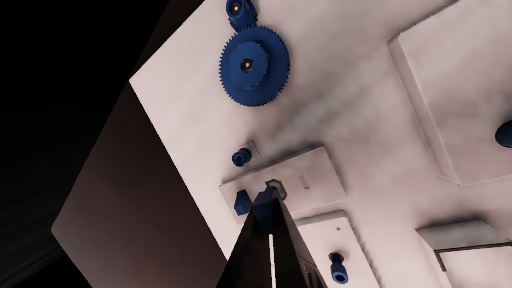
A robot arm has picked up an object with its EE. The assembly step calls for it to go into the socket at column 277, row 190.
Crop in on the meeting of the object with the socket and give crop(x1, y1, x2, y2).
crop(220, 160, 320, 260)
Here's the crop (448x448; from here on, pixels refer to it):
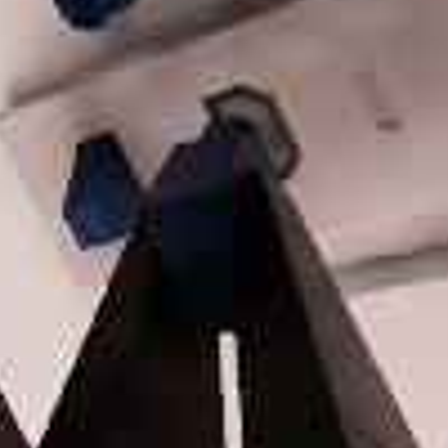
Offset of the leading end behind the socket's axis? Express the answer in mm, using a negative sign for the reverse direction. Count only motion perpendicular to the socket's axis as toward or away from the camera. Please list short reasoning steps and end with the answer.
Leading end at [246, 159], socket at [255, 136]
Gap along the axis ≈ 28.4 mm
Pushed straight in, it lands at [272, 86]
Its miss has a component of 52.1 px toward the viewer
Scale that way ≈ 4.19 px/mm
Offset = 52.1 / 4.19 = 12.4 mm
=> -12.4
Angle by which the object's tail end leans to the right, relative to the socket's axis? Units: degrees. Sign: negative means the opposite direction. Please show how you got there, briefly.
Leading end at [246, 159]
20 mm back along its center line: [217, 236]
If it were straight, that would be at [220, 235]
The difference has a component of 2.2 px to the left
At about 7.2 px/mm, that's 2.2 / 7.2 = 0.3 mm
Its tail end leans asin(0.3 / 20) = 1° that way, so its leading end points to the right
=> -1
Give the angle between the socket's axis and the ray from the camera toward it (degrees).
31 deg
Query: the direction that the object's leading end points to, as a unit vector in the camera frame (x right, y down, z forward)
[0.32, -0.23, 0.92]
